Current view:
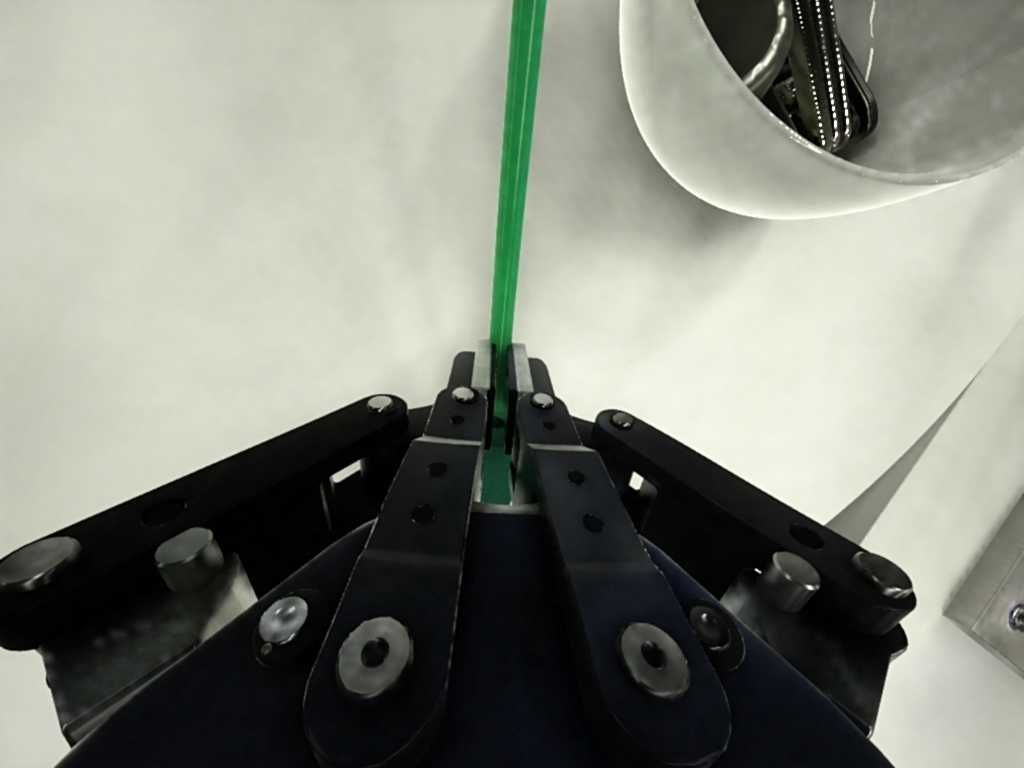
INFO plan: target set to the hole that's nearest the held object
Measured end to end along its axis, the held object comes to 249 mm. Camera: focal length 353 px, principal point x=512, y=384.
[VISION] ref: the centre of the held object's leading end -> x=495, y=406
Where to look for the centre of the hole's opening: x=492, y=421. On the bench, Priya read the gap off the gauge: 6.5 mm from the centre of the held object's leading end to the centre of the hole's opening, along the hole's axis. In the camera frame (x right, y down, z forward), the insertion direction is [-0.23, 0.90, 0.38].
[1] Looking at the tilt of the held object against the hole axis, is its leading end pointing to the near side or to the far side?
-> far side

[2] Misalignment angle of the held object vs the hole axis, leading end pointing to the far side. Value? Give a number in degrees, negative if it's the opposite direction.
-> 4

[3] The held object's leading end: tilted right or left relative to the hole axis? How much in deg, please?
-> 7 degrees right

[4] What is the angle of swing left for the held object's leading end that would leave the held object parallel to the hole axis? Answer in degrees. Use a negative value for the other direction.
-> 7

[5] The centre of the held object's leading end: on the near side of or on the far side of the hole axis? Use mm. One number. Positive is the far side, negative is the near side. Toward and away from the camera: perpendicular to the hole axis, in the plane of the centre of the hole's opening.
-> 0.5

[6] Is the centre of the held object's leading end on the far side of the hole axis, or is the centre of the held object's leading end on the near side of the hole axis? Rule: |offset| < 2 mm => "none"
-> none
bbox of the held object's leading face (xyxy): [484, 401, 505, 411]
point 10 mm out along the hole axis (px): x=497, y=398
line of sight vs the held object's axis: 59 degrees
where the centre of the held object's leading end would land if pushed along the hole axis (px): x=491, y=420
